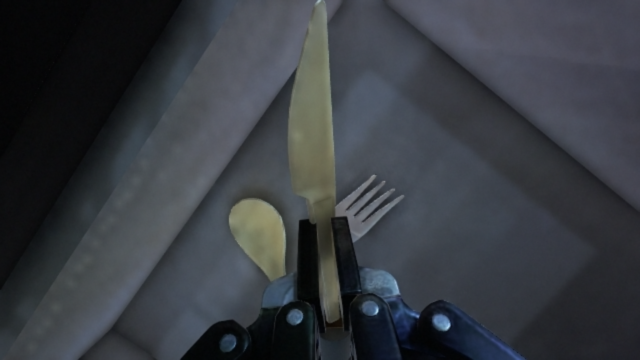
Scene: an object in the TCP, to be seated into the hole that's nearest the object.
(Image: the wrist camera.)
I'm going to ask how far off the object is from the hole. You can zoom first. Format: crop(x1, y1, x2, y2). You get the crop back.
crop(290, 260, 390, 360)
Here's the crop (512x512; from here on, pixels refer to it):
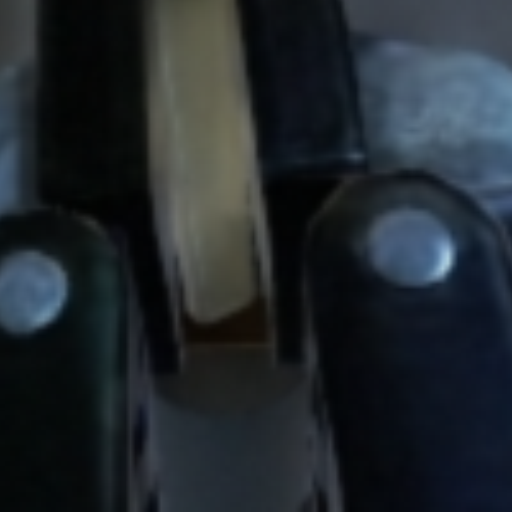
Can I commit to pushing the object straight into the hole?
No. Turn the object 25.7° clockwise, as seen from its rear end. Then guide it straight in.
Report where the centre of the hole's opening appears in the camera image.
(220, 319)
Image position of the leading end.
(221, 307)
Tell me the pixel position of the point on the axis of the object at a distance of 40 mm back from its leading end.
(199, 67)
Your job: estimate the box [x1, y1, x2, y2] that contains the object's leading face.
[186, 283, 256, 332]
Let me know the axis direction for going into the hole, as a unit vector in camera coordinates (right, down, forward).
[0.05, 0.82, 0.58]
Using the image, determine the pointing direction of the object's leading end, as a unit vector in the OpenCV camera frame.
[0.07, 0.81, 0.59]
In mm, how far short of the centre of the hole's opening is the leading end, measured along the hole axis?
2.1 mm
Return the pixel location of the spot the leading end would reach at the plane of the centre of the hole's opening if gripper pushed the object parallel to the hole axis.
(221, 318)
